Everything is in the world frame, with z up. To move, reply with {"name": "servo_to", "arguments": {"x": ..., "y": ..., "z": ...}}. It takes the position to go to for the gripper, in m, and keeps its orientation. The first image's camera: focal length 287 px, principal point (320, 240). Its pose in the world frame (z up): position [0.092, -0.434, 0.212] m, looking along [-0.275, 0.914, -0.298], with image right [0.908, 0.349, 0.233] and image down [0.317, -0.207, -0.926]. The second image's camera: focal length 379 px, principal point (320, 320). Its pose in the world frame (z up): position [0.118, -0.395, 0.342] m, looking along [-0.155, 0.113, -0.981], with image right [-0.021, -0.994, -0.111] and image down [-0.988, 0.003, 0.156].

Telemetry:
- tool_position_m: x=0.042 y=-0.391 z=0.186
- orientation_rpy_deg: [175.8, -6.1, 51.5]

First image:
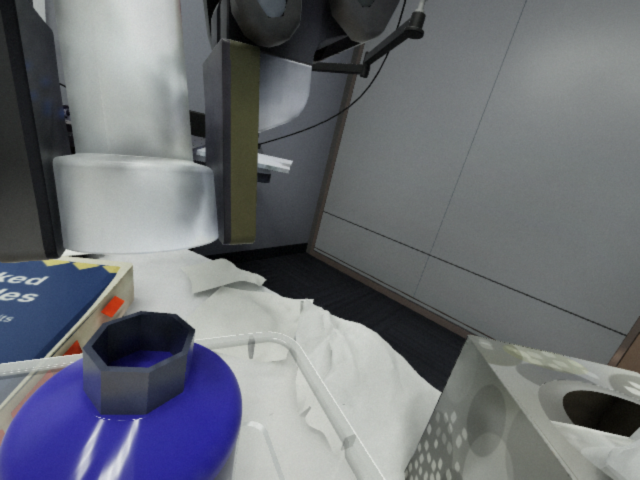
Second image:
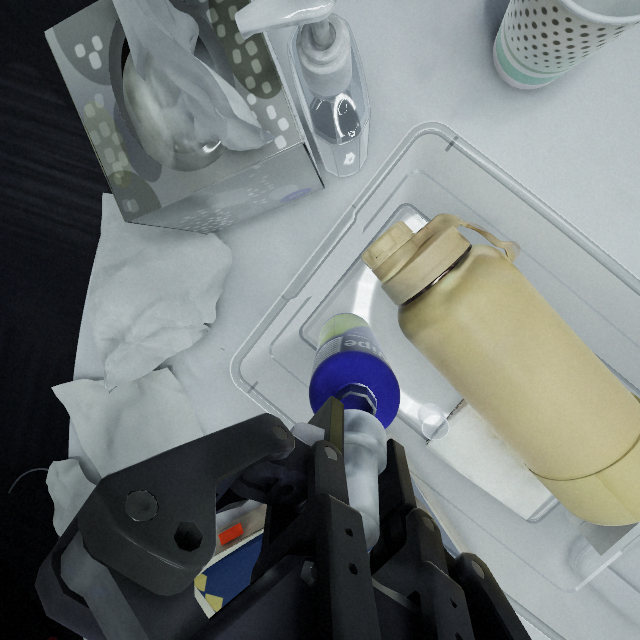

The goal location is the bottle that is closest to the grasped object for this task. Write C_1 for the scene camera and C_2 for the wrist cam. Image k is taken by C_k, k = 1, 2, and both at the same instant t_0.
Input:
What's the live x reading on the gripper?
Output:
0.042
